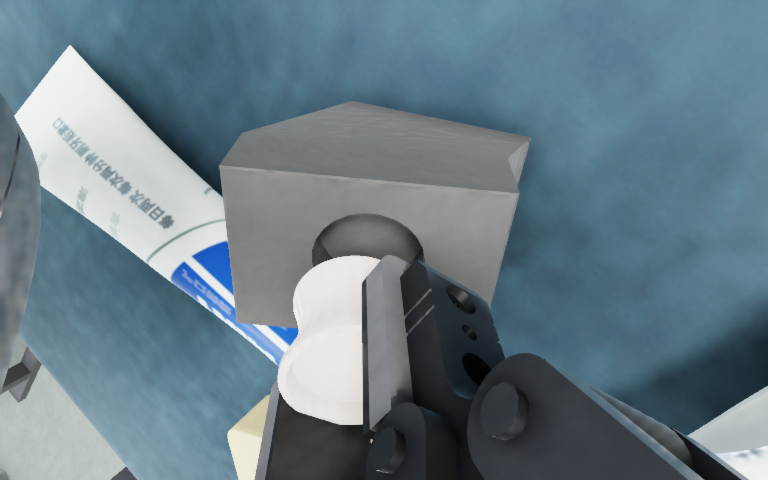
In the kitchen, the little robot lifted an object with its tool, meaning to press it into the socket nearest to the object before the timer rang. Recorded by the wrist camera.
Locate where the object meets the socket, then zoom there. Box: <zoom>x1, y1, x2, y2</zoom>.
<zoom>240, 160, 510, 430</zoom>
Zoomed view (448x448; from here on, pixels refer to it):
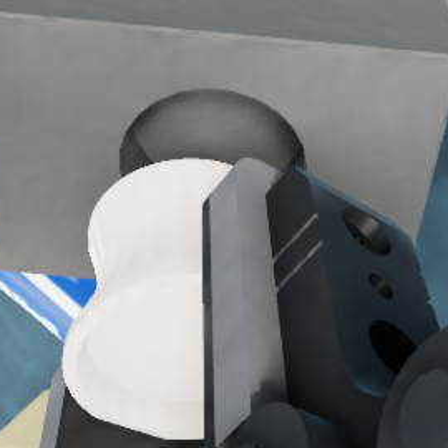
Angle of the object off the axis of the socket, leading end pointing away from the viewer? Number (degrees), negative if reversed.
-3
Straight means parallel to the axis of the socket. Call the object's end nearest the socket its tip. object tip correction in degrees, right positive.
9
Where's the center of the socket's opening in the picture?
x=212, y=169
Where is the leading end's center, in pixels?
x=186, y=233
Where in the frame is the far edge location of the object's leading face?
x=177, y=298
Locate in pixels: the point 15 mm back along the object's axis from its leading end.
x=192, y=318
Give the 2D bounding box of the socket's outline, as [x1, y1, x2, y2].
[119, 88, 307, 240]
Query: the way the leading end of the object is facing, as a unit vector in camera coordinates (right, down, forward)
[-0.10, -0.61, 0.78]
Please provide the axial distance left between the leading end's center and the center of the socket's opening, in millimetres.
15.4
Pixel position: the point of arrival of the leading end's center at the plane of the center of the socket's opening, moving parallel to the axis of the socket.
x=196, y=166
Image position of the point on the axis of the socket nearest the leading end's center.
x=204, y=235
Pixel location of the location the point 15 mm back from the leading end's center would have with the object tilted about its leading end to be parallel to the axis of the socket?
x=174, y=313
